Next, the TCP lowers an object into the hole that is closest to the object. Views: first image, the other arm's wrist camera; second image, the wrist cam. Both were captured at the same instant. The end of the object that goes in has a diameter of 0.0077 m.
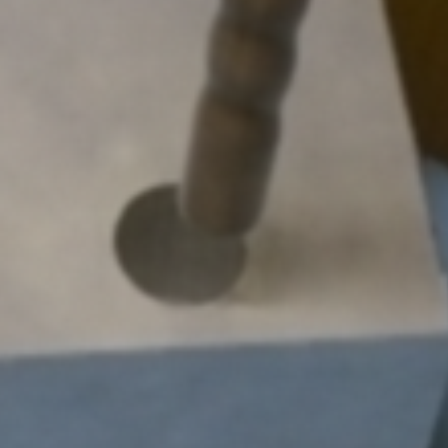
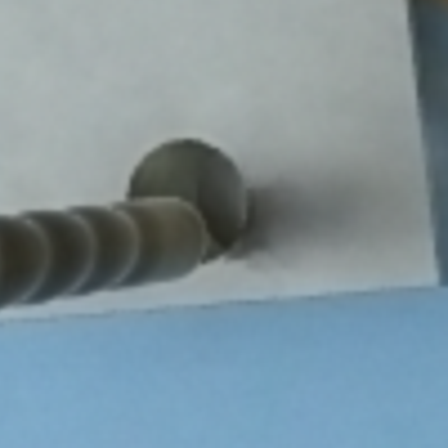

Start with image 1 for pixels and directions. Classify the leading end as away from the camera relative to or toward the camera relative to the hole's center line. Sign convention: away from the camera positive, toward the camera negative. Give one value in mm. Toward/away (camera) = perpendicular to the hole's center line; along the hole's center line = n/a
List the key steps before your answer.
Image 1: leading end at [220, 205], hole at [180, 244]
Image 2: leading end at [169, 238], hole at [186, 202]
Let g be the gap along the axis, d the offset away from image 1's camera, and s the offset to the right in image 1
s ≈ 3.0 mm
In image 1 it looks 3.9 mm out along the axis: 0.5 g + 0.87 d - 0.01 s = 3.9
In image 2 it looks 3.2 mm across the axis (down is positive): -0.97 d + 0.25 s = 3.2
Solving: g = 12.3 mm, d = -2.5 mm
Answer: -2.5
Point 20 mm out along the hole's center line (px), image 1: [197, 126]
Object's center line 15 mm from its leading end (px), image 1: [238, 114]
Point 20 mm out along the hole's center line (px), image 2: [113, 208]
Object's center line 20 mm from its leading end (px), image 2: [96, 248]
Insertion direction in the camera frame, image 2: [0.46, 0.05, 0.89]
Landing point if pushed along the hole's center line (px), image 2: [212, 234]
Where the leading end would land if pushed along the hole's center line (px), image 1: [209, 275]
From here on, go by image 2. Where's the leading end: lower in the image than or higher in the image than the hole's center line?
Lower
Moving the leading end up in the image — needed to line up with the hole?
Yes
